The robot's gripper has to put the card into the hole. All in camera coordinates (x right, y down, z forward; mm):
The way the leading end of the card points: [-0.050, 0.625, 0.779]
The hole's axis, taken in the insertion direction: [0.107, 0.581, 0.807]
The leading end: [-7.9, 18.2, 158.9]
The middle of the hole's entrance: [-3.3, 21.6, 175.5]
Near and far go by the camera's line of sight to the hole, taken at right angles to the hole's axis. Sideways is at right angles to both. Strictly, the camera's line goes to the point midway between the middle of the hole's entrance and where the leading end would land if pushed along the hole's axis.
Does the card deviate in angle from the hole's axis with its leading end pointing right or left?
Left
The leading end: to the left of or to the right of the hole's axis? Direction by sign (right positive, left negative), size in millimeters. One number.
-4.6
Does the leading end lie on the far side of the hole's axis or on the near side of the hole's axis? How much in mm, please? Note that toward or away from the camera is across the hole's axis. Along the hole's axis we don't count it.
Near side, 5.9 mm
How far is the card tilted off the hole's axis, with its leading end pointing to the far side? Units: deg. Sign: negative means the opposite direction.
-0.6
